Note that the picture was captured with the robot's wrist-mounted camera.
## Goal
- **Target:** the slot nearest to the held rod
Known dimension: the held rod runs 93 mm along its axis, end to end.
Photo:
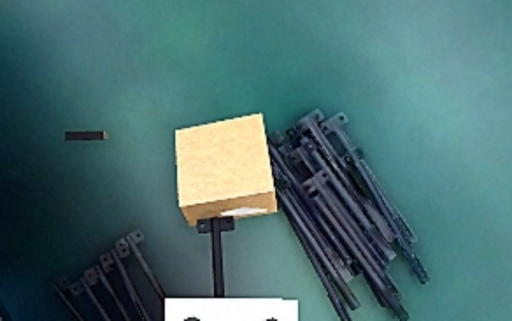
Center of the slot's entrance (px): (243, 211)
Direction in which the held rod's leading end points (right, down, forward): [-0.02, -0.88, 0.48]
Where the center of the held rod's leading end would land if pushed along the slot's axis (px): (214, 211)
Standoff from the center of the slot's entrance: 3 mm
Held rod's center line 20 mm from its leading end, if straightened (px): (218, 254)
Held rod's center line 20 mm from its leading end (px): (217, 254)

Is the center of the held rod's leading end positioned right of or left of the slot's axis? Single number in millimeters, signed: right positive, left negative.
-14

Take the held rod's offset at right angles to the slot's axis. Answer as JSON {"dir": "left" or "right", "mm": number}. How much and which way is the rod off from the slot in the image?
{"dir": "left", "mm": 14}
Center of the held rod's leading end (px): (215, 217)
